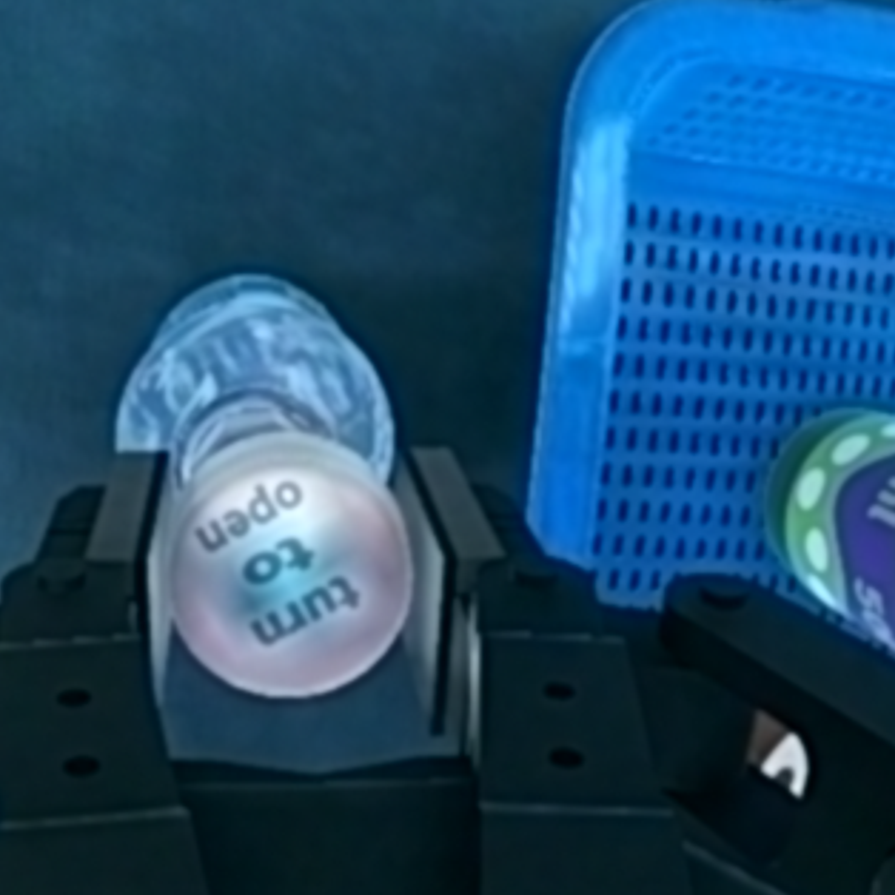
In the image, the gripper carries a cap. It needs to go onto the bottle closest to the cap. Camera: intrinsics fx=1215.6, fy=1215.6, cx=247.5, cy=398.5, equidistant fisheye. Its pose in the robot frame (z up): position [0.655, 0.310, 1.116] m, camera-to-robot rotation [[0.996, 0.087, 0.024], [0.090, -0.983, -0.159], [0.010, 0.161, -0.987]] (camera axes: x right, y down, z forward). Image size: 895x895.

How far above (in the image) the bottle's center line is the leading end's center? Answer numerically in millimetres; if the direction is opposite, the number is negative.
7.5
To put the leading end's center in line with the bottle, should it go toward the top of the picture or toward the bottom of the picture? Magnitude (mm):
7.5 mm down
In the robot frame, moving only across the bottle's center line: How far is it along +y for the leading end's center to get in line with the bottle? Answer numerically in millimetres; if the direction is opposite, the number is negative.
-7.6
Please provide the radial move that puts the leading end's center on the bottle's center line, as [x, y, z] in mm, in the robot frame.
[-1.5, -7.6, 0.0]
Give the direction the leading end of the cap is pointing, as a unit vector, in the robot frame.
[0.01, -0.03, -1.00]
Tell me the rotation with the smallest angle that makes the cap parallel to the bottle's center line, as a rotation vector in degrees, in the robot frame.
[2, 0, 0]
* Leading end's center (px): (284, 548)
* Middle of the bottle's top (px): (258, 488)
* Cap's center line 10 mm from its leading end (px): (287, 568)
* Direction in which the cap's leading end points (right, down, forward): [-0.01, -0.13, 0.99]
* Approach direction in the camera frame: [-0.01, -0.16, 0.99]
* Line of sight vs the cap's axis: 15°
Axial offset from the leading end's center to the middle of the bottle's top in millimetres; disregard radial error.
Unclear when looking along the axis: roughly 55 to 78 mm. A look from the side would settle it.
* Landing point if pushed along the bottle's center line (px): (270, 448)
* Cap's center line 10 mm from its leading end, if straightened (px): (287, 571)
